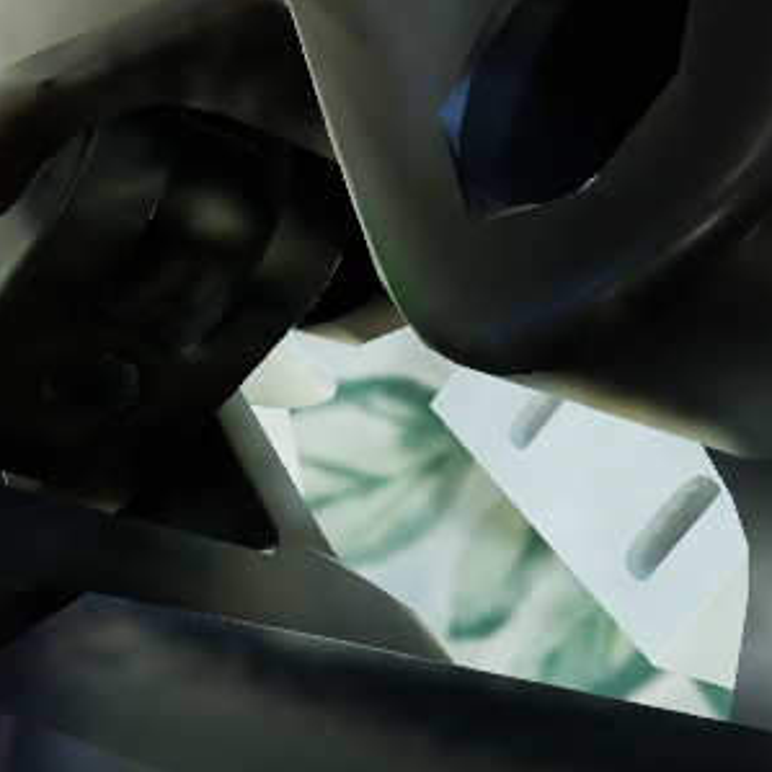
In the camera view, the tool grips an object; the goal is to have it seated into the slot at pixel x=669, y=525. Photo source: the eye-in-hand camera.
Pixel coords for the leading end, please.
[332, 393]

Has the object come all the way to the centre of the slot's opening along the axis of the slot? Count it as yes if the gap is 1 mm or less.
no

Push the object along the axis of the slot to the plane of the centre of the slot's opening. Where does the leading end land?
[607, 504]

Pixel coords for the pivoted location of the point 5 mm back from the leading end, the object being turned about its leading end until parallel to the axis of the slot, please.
[298, 379]

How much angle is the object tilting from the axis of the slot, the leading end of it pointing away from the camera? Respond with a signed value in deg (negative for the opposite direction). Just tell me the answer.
-15

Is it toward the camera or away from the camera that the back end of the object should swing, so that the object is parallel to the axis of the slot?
toward

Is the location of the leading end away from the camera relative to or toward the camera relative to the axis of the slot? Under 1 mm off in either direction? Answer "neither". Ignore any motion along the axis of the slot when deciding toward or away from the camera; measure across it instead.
away

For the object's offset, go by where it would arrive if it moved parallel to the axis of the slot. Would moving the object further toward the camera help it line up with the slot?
Yes
